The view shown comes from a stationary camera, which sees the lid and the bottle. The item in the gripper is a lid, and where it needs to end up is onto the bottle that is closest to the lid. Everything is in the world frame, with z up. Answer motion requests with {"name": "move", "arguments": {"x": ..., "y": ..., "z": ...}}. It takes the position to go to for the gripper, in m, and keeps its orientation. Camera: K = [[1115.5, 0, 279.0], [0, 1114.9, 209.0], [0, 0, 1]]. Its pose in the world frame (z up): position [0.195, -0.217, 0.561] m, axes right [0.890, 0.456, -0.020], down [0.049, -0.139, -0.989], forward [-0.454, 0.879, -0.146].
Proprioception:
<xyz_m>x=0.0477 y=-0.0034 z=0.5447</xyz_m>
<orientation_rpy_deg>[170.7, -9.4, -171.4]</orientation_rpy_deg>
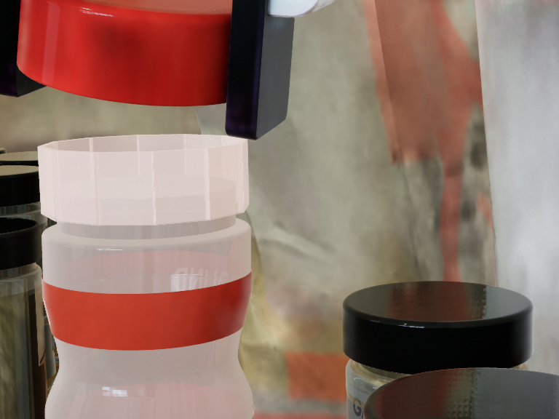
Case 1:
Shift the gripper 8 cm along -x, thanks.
{"name": "move", "arguments": {"x": -0.0323, "y": -0.0034, "z": 0.5447}}
